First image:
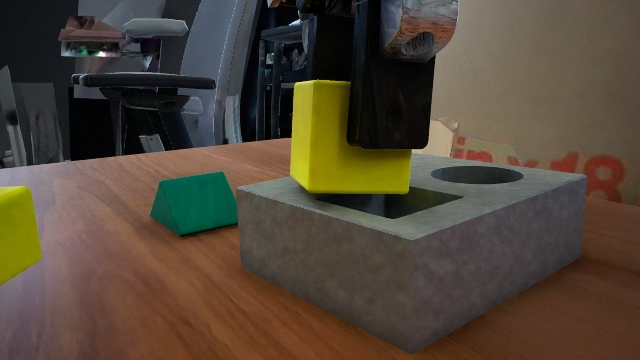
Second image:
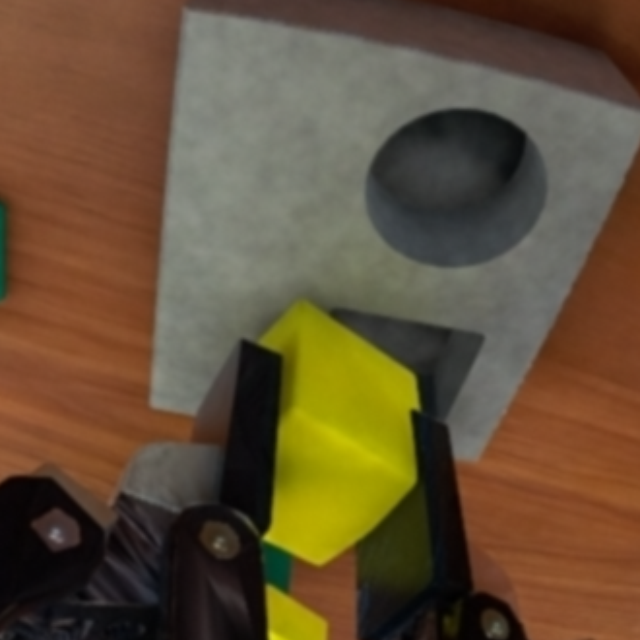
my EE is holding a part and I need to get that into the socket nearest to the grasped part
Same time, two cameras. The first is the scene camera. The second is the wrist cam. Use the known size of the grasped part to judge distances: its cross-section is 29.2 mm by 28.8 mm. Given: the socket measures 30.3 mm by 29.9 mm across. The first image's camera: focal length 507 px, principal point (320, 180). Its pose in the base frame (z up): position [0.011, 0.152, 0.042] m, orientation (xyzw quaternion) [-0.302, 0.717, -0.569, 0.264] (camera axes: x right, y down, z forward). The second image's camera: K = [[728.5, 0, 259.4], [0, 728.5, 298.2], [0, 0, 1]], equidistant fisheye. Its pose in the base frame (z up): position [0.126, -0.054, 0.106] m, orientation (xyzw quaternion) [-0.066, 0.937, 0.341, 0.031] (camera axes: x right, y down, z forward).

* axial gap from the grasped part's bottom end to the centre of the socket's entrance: 1.9 mm
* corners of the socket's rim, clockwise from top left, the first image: (313, 199), (385, 181), (465, 196), (392, 220)
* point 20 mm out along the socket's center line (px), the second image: (391, 458)
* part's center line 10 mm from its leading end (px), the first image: (347, 152)
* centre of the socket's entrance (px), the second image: (389, 377)

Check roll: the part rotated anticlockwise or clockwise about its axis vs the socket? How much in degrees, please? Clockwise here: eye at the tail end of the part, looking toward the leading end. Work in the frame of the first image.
27.4 degrees clockwise
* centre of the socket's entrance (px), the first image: (388, 198)

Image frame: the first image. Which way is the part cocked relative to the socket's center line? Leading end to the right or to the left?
left

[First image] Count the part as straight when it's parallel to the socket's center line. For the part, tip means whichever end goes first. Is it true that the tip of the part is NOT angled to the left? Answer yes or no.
no
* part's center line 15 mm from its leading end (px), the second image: (310, 436)

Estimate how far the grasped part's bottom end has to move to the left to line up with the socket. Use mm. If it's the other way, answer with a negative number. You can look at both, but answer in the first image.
-12.4

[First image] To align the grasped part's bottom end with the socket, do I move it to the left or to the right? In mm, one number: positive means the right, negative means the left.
12.4
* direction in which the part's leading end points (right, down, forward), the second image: [0.08, -0.55, 0.83]
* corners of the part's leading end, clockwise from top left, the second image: (300, 293), (417, 373), (321, 455), (209, 388)
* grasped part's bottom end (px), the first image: (345, 185)

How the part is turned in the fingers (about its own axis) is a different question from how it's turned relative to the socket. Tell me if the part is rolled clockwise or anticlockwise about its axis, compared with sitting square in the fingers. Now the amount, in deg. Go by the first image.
10.4 degrees clockwise
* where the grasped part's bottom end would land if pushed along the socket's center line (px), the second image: (312, 375)
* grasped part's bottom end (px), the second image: (312, 382)
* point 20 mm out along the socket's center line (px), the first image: (388, 126)
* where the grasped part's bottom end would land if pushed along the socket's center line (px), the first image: (345, 191)

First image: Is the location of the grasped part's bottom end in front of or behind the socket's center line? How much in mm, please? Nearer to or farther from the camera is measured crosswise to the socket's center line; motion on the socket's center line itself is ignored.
8.3 mm behind

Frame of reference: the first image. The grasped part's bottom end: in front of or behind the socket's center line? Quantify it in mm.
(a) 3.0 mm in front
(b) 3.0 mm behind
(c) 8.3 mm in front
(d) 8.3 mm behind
d

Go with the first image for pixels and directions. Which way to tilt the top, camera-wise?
Toward the camera.

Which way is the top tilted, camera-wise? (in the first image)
Away from the camera.

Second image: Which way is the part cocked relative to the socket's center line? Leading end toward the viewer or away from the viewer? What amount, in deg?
5.8 degrees away

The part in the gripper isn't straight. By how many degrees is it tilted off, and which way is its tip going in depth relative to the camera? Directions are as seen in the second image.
5.8°, tip away from the camera

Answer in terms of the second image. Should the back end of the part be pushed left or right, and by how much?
Left, 1.8°

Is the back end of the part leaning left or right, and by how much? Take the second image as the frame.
Right, 1.8°
